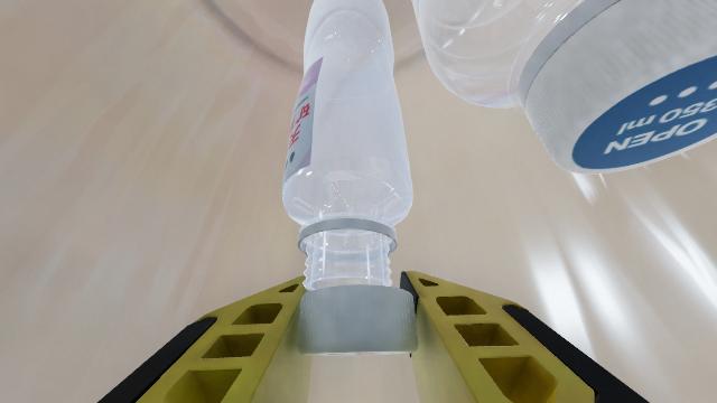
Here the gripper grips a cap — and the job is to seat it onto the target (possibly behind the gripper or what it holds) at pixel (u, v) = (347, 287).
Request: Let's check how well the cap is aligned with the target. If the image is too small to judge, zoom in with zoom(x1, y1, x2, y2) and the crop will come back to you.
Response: zoom(280, 223, 460, 403)
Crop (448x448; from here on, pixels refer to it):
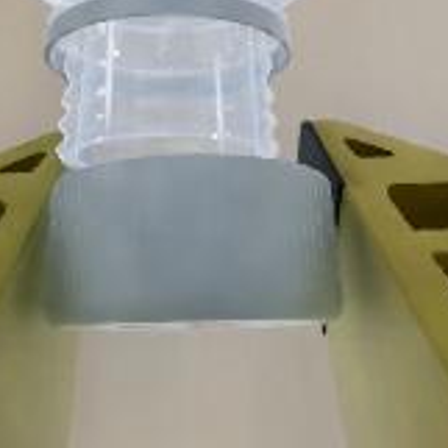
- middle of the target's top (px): (168, 160)
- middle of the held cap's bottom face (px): (191, 190)
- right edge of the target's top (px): (278, 159)
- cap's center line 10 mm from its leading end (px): (193, 279)
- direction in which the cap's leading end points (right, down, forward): [-0.02, -0.83, 0.56]
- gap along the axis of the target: 4 mm
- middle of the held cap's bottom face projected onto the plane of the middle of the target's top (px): (191, 161)
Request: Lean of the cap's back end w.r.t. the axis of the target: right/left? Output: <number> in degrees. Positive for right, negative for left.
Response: 0
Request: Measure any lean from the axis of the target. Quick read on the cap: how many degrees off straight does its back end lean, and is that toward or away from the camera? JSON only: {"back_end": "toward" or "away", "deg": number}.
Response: {"back_end": "toward", "deg": 3}
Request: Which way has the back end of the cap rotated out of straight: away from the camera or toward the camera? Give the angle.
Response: Toward the camera, 3°
